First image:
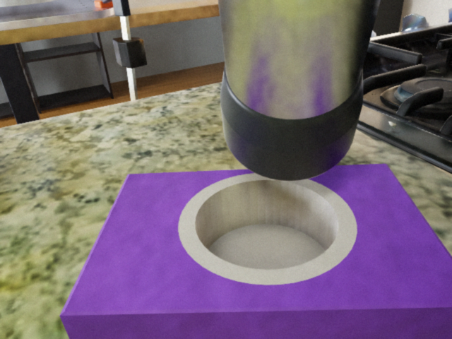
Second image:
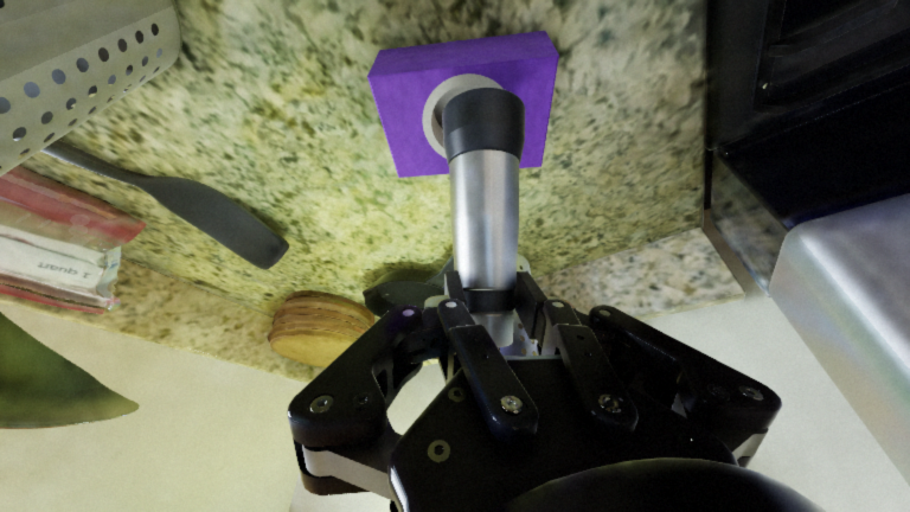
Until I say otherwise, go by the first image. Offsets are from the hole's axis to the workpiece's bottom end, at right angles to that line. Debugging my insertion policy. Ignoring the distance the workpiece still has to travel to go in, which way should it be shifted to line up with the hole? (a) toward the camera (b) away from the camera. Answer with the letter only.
a
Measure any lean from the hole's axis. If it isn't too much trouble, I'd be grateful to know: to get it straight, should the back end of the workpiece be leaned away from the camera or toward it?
Away
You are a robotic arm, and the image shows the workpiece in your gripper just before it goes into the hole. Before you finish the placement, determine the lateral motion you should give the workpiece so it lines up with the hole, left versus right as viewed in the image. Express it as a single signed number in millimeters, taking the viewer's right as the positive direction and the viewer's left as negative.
-8.5 mm
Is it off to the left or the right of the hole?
right
